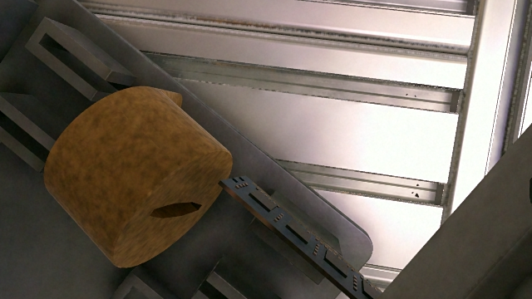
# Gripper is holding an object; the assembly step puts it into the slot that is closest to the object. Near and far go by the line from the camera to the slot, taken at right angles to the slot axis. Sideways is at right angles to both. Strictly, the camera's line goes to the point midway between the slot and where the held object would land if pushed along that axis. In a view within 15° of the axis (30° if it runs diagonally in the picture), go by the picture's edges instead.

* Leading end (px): (233, 179)
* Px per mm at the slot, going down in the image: 3.0
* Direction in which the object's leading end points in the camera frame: [-0.76, -0.63, 0.17]
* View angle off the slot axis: 71 degrees
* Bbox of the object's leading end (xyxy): [217, 175, 245, 183]
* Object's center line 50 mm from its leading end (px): (353, 282)
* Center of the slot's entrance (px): (178, 209)
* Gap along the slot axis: 8.9 mm
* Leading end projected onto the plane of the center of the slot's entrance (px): (214, 162)
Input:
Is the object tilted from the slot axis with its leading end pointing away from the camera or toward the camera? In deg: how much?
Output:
Toward, 6 degrees
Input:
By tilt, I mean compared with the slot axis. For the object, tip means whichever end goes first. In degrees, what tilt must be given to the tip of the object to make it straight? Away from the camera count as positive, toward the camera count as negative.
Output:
+6°
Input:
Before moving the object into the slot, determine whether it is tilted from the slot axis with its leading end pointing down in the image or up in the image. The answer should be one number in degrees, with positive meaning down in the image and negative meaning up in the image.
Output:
+2
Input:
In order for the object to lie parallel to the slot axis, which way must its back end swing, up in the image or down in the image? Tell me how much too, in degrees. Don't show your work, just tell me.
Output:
Down, 2 degrees
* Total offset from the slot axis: 21.3 mm
